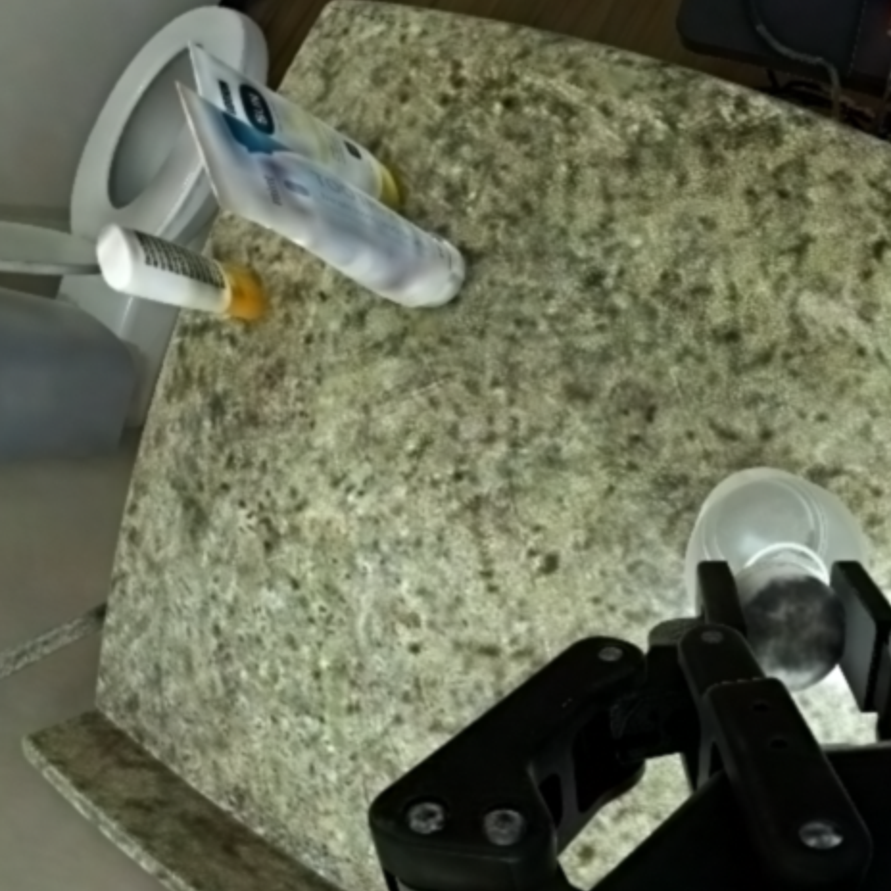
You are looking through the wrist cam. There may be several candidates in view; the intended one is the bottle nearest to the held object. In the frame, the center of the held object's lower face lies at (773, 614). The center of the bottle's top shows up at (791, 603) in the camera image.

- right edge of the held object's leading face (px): (827, 612)
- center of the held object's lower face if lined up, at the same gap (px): (794, 612)
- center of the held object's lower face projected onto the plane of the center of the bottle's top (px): (771, 604)

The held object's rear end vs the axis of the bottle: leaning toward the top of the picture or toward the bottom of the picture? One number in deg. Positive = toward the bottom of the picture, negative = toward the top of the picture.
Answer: 0.6

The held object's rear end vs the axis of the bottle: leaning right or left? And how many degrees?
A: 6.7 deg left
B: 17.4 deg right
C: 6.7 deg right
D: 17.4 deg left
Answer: C

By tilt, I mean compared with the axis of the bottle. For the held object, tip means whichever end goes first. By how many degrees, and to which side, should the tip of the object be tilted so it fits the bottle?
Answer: 6.7° to the right
